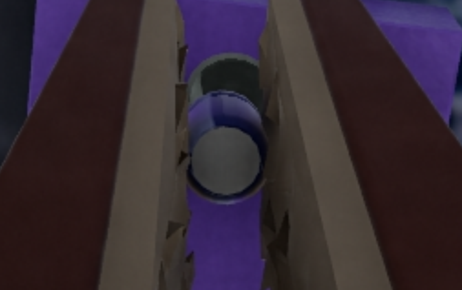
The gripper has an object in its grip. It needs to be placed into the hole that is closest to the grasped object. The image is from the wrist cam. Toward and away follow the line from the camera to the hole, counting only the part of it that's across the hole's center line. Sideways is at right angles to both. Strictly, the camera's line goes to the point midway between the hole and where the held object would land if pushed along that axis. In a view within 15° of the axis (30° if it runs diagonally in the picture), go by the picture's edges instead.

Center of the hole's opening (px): (232, 100)
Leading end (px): (222, 128)
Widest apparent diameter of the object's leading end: 80 px
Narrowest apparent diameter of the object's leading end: 78 px
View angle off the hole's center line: 16.1°
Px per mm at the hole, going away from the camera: 11.0
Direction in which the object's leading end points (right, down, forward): [0.01, -0.09, 1.00]
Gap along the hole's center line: 8.7 mm
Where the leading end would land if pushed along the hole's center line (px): (233, 100)
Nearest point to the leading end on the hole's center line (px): (220, 128)
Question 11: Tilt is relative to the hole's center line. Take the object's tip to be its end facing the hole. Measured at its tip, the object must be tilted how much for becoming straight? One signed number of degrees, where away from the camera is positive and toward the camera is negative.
-7.8°
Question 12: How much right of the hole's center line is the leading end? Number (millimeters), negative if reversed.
+0.1
